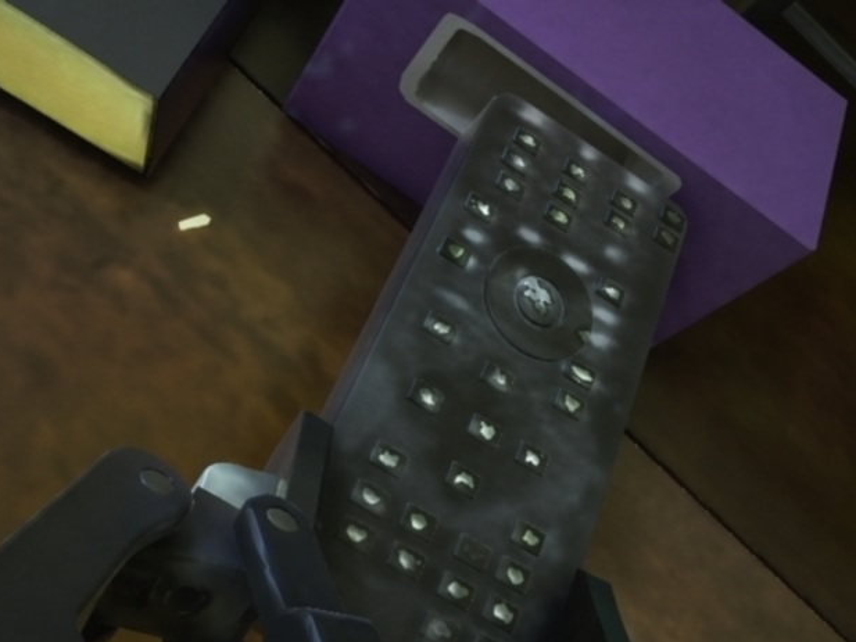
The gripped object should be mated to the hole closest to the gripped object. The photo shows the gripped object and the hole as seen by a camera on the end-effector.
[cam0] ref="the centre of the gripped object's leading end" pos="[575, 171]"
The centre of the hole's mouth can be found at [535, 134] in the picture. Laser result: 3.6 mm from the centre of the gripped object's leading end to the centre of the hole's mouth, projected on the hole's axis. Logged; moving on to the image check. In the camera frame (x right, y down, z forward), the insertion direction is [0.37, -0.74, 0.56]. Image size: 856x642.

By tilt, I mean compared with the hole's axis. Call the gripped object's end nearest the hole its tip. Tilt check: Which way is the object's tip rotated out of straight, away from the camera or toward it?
The tip is rotated 2.5° toward the camera.
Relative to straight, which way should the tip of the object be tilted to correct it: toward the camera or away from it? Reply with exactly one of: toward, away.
away
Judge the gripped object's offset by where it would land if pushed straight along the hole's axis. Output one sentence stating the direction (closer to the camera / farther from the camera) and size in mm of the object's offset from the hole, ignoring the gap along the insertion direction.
The object is 3 mm farther from the camera.
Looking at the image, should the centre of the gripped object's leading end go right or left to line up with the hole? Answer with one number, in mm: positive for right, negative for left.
-13
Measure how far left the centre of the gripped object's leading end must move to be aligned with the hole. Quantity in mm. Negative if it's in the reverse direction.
13
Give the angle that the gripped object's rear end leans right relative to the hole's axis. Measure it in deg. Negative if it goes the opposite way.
1.0
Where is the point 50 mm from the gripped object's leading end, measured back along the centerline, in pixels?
[513, 323]
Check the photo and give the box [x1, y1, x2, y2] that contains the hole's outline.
[407, 23, 669, 232]
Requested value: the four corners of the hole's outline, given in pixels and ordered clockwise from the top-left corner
[461, 23], [669, 176], [599, 232], [407, 95]
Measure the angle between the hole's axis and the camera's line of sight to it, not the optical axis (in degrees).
43.4°
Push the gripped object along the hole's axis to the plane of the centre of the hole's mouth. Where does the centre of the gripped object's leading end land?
[578, 162]
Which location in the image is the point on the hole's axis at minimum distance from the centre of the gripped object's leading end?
[530, 143]
